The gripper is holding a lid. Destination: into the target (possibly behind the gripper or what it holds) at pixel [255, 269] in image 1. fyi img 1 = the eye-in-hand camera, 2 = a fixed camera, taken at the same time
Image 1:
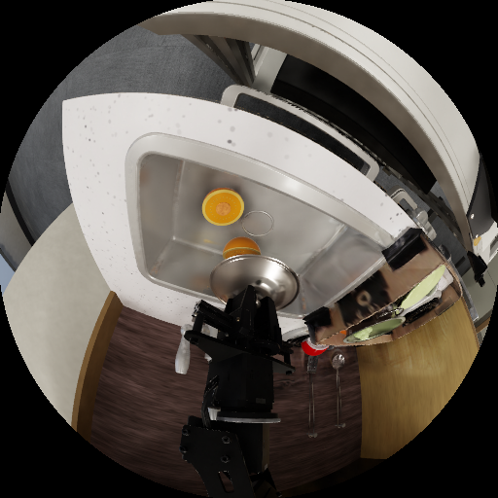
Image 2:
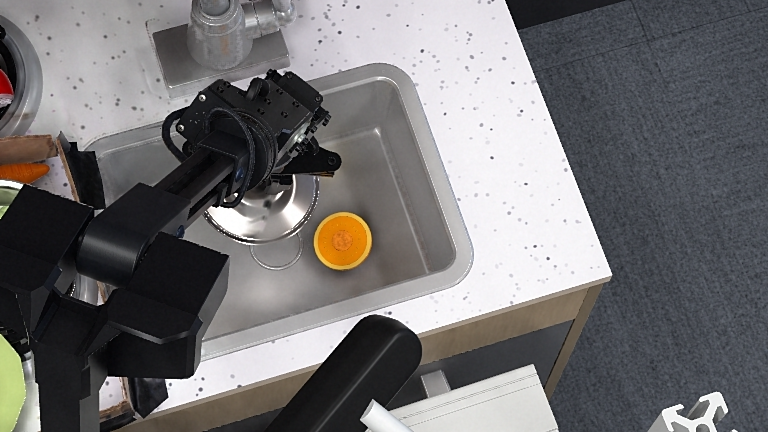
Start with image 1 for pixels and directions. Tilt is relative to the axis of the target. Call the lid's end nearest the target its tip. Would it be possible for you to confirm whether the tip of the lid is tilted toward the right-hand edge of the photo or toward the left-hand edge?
It is tilted toward the right-hand edge.
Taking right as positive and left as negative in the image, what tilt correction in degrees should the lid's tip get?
-2.8°
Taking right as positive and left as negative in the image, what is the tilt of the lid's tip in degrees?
2.8°
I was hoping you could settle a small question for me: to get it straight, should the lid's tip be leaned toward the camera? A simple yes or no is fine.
Yes
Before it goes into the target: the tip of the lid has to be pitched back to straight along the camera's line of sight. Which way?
Toward the lens
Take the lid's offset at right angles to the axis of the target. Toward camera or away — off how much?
20.0 mm away from the camera.
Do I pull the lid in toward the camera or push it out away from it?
Pull it in toward the camera, 20.0 mm.
